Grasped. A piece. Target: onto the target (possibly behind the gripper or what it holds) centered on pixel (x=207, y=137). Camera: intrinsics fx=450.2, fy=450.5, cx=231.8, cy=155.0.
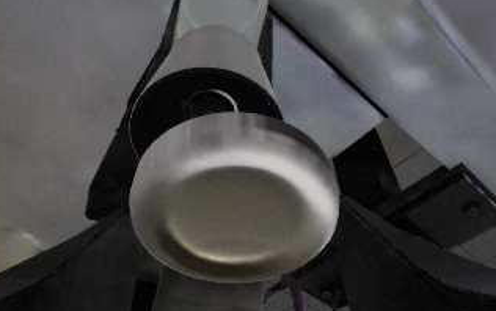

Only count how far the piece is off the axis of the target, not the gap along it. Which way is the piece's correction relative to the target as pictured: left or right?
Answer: Left
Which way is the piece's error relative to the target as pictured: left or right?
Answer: Right
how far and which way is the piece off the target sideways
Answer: 10.6 mm right
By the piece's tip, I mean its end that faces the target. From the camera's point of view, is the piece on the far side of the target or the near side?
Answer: The near side
